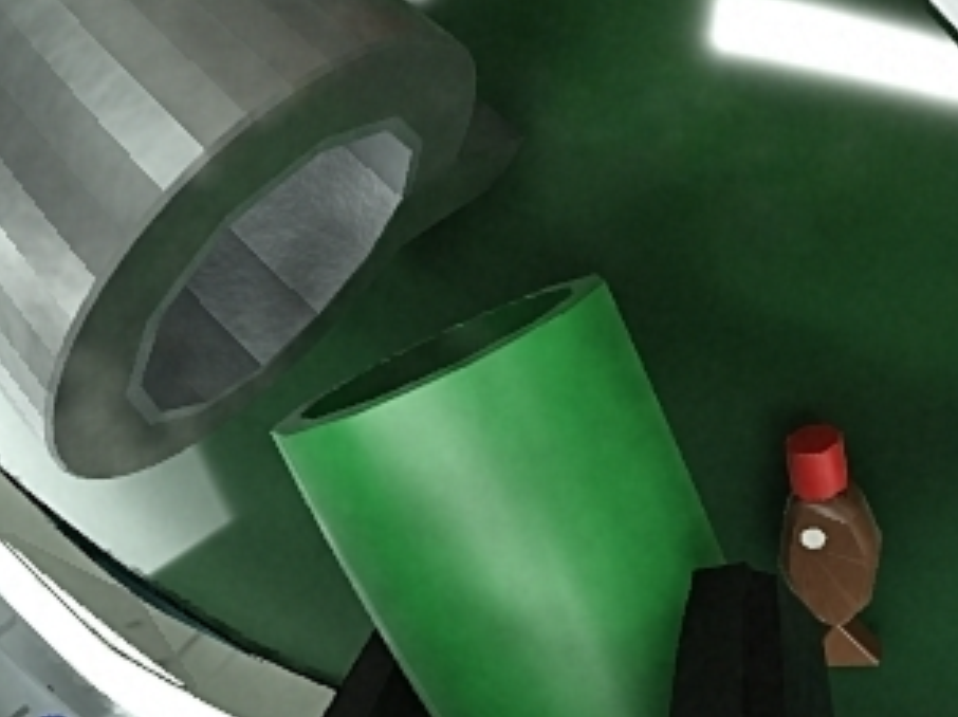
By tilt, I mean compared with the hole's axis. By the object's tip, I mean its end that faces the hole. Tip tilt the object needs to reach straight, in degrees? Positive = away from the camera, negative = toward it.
+14.1°
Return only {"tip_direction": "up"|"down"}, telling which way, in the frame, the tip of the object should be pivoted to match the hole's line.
{"tip_direction": "down"}
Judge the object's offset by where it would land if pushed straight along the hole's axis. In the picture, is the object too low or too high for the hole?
It's too high in the picture.
